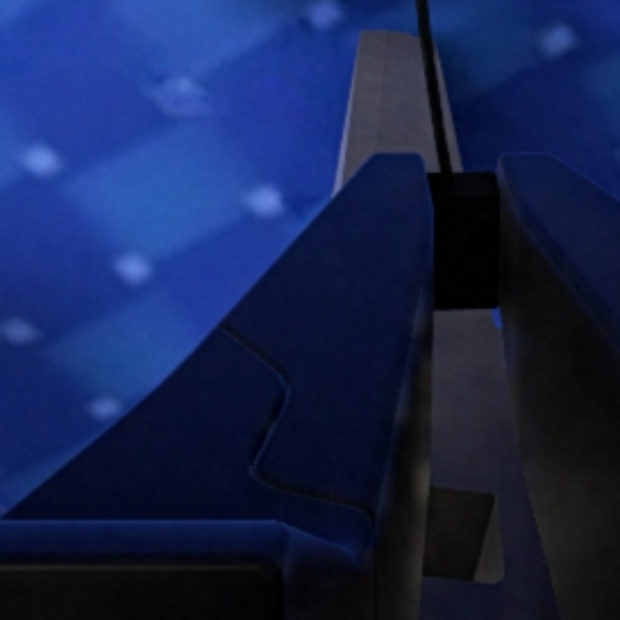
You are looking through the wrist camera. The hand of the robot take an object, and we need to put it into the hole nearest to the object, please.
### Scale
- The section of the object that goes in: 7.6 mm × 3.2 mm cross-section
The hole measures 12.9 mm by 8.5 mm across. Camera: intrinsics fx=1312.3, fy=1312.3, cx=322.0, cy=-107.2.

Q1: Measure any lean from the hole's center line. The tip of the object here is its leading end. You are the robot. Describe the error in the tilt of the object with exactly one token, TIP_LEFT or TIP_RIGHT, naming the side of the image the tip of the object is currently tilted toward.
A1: TIP_RIGHT
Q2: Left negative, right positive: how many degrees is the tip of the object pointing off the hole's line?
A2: 10°
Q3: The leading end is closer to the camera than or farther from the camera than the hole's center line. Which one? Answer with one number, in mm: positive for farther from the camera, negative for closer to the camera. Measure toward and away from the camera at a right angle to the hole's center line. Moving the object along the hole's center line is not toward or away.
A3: +9
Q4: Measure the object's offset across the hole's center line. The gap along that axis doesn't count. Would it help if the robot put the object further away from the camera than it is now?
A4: No
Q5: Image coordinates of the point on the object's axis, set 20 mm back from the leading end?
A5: (463, 80)
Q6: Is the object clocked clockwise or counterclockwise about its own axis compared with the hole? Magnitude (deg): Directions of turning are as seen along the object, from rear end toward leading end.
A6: Counterclockwise, 2°
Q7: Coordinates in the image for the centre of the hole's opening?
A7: (422, 528)
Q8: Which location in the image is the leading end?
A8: (458, 300)
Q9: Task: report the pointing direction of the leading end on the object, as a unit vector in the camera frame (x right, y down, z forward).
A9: [0.02, 0.94, 0.33]
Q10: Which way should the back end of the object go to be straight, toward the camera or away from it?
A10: Toward the camera, by 3°.
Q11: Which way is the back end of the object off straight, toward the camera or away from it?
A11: Away from the camera, by 3°.
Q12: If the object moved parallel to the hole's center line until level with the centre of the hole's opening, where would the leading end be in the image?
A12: (426, 443)
